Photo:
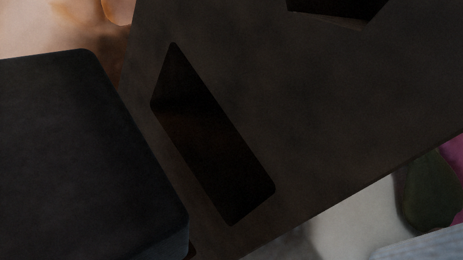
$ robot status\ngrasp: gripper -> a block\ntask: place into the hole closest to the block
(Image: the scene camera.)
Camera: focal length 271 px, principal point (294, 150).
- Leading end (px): (145, 156)
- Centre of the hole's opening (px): (203, 141)
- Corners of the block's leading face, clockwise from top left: (91, 43), (196, 217), (191, 253), (115, 119)
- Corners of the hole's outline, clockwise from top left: (172, 37), (279, 189), (229, 228), (148, 105)
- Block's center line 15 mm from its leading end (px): (72, 182)
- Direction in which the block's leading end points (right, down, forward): [0.74, -0.38, 0.56]
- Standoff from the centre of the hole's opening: 17 mm
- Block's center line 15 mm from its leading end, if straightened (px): (72, 179)
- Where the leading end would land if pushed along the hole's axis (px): (203, 136)
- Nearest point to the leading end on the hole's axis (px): (145, 160)
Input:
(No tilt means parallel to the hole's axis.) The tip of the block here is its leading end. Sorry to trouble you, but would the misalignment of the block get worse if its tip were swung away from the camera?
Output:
No
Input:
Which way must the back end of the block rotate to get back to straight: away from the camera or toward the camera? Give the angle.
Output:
Toward the camera, 14.0°
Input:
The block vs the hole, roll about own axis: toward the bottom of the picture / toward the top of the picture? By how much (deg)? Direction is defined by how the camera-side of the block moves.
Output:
Up, 8.0 degrees
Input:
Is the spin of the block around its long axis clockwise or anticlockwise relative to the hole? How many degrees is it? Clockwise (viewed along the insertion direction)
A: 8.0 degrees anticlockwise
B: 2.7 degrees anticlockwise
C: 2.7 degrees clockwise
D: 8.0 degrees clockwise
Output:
A
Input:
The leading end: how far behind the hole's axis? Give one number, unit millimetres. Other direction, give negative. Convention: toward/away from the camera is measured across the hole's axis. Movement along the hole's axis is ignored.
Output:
-1
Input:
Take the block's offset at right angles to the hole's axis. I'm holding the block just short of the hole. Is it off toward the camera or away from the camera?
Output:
It's off toward the camera.
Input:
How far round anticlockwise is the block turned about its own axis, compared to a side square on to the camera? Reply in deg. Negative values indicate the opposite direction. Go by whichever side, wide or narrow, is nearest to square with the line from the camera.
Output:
31.0
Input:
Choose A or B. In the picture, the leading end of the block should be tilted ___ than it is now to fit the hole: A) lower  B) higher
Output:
A
